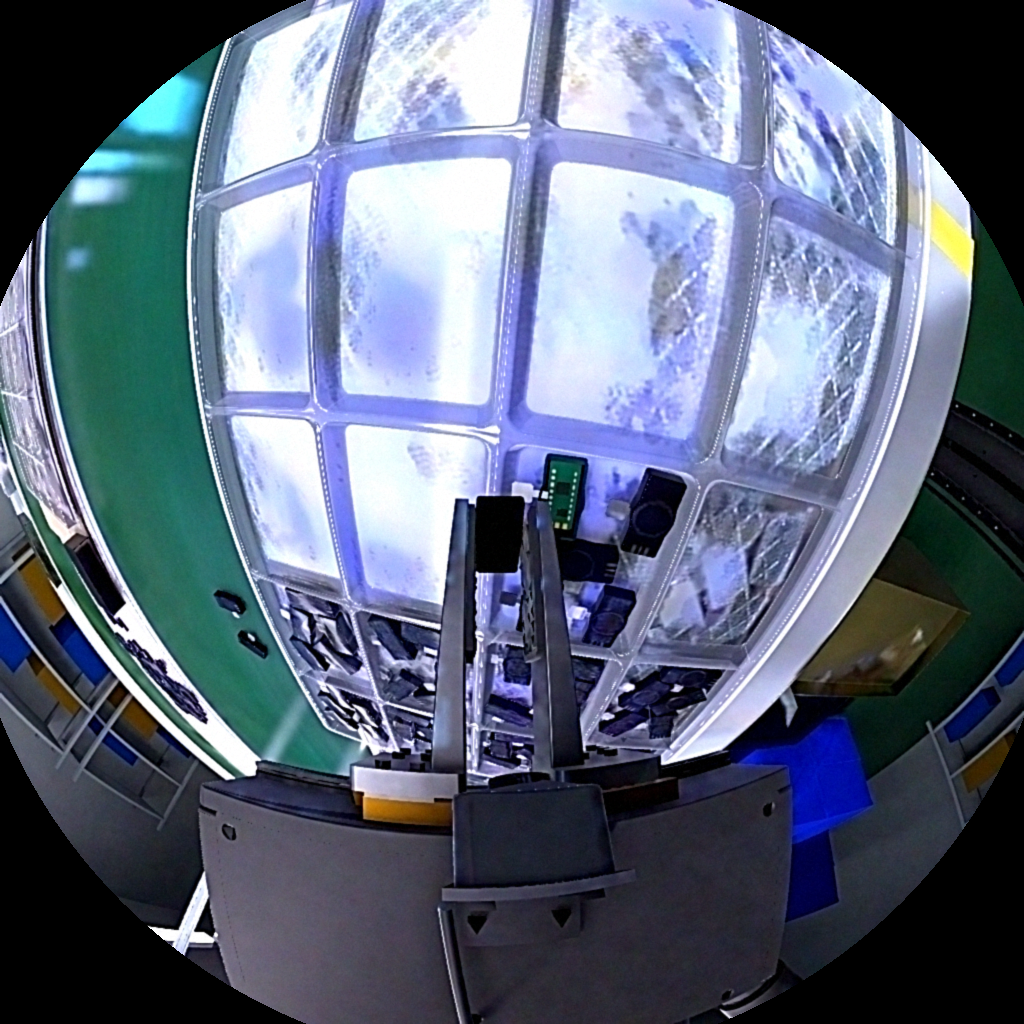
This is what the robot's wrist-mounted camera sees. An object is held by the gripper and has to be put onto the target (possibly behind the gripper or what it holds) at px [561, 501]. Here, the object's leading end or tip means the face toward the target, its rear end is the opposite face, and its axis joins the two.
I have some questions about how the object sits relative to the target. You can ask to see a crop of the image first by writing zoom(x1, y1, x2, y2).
zoom(340, 370, 620, 650)
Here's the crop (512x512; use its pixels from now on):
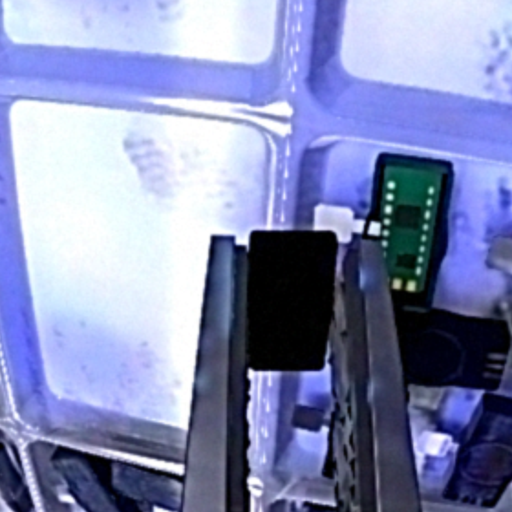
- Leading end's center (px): (289, 302)
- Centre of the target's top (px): (405, 240)
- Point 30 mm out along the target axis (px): (395, 330)
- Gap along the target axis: 17.1 mm
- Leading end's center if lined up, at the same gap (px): (400, 287)
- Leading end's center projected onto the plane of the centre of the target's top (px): (305, 255)

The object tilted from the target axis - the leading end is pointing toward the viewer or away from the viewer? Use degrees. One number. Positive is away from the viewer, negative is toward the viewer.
-6

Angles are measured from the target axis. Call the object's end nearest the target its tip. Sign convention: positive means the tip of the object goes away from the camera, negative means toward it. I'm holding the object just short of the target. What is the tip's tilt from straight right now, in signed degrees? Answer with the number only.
-6

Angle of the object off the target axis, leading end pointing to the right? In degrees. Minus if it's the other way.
-14

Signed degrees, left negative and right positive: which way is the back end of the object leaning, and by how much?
+14°

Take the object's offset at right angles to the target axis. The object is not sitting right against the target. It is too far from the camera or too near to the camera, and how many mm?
Too far from the camera, by 8.6 mm.

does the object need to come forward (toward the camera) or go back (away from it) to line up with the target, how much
forward, 8.6 mm

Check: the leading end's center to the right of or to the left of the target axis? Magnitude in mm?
Left, 18.8 mm
